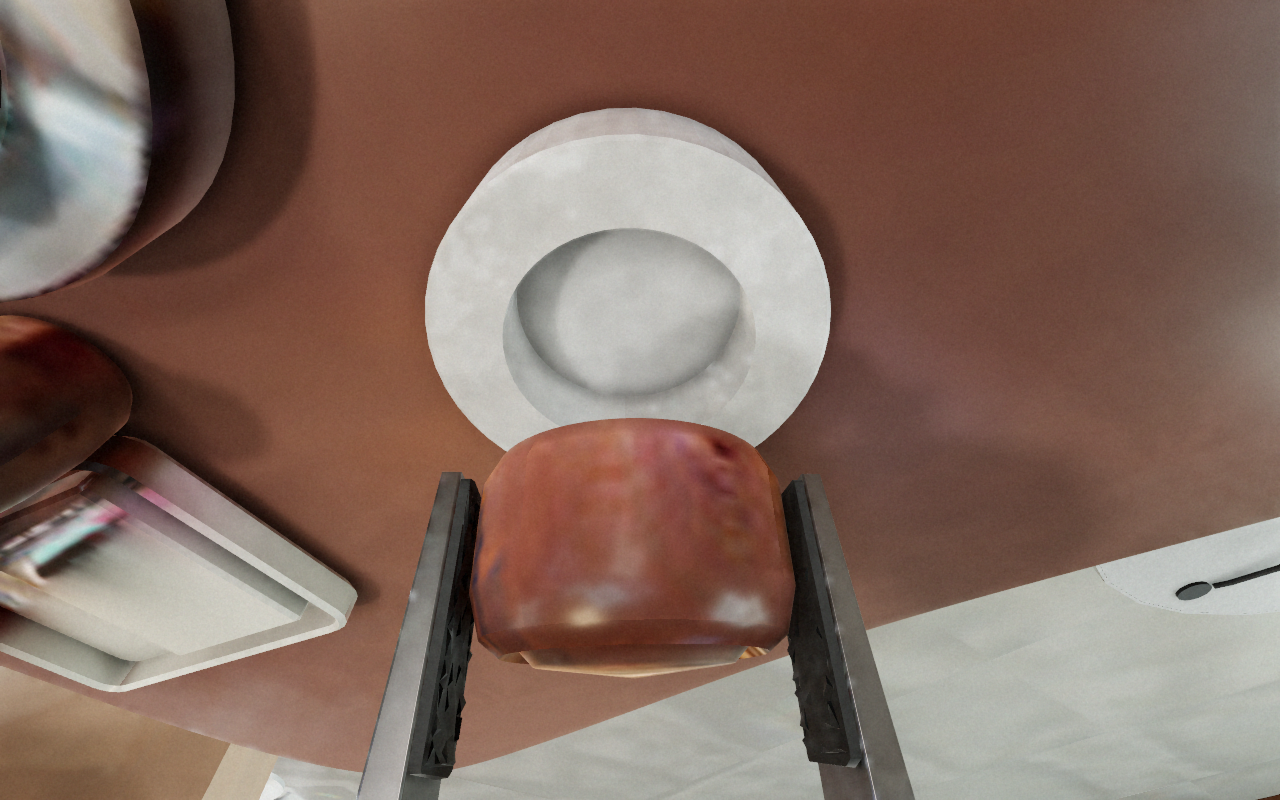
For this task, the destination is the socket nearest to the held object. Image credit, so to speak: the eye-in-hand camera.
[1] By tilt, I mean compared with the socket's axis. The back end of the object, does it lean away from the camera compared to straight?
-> Yes
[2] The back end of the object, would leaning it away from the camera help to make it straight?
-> No
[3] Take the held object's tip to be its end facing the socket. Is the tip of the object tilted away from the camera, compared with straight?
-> No
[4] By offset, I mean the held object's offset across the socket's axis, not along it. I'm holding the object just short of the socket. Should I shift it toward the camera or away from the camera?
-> I should shift it toward the camera.
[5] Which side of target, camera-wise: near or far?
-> Far.
